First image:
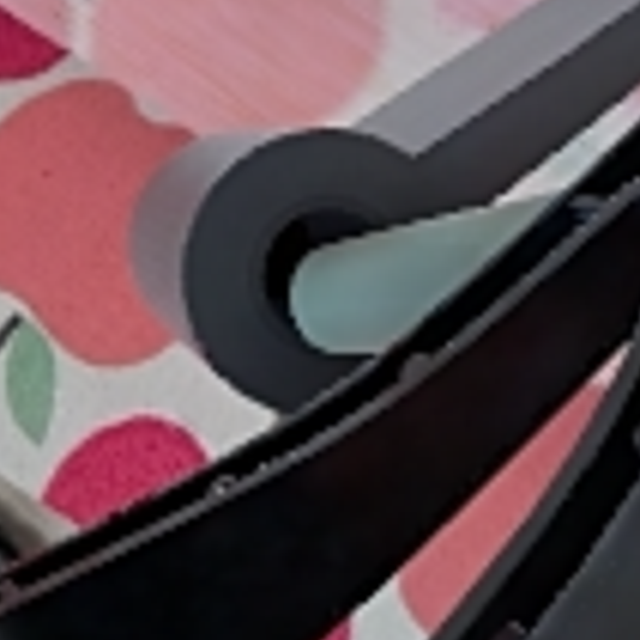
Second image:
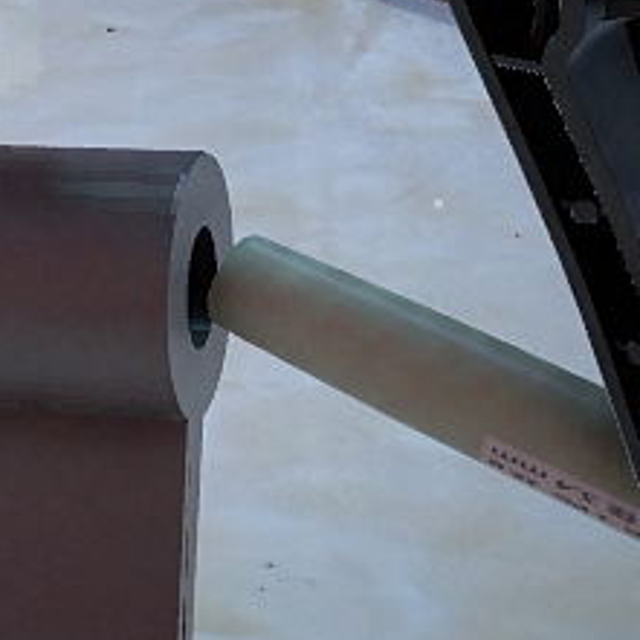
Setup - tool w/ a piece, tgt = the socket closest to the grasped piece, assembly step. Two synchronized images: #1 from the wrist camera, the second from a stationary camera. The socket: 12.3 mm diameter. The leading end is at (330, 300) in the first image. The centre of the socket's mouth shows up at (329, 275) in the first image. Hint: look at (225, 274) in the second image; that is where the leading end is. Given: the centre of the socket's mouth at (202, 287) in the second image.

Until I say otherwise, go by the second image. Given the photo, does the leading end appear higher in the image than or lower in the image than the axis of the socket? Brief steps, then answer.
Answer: Leading end at (225, 274), socket at (202, 287)
Gap along the axis ≈ 2.7 mm
Pushed straight in, it lands at (199, 273)
Its miss has a component of 14.3 px toward the top of the picture
Scale that way ≈ 10.09 px/mm
Offset = 14.3 / 10.09 = 1.4 mm
Final answer: higher
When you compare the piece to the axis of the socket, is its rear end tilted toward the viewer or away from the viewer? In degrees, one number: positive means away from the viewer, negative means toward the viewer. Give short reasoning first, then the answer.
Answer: If it were straight, the piece would be seen about 77° from end-on
It's seen about 74° from end-on
Its rear end leans 77 - 74 = 3° toward the viewer, so its leading end points away from the viewer
Final answer: -3
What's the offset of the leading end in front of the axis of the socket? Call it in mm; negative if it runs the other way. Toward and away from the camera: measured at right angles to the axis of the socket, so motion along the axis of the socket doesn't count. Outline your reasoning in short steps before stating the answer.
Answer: The second image: leading end at (225, 274), socket at (202, 287)
The first image: leading end at (330, 300), socket at (329, 275)
Let g be the gap along the axis, d the offset away from the second image's camera, and s the offset downward in the second image
s ≈ -1.4 mm
In the second image it looks 2.2 mm out along the axis: 0.97 g + 0.24 d = 2.2
In the first image it looks 0.9 mm out along the axis: 0.21 g - 0.77 d + 0.61 s = 0.9
Solving: g = 2.7 mm, d = -1.6 mm
Final answer: 1.6
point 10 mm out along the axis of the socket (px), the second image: (301, 292)
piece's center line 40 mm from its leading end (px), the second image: (603, 455)
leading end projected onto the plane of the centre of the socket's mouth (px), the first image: (324, 297)
